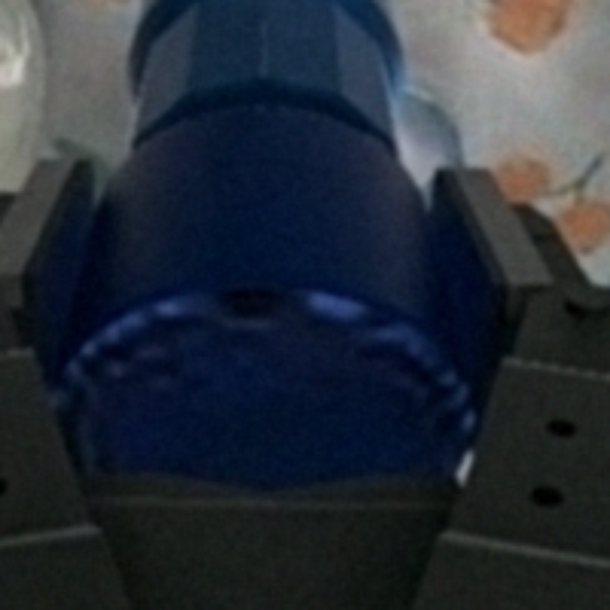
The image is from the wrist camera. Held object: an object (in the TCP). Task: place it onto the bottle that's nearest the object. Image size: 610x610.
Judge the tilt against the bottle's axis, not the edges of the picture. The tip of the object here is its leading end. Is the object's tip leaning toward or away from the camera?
It's leaning toward the camera.
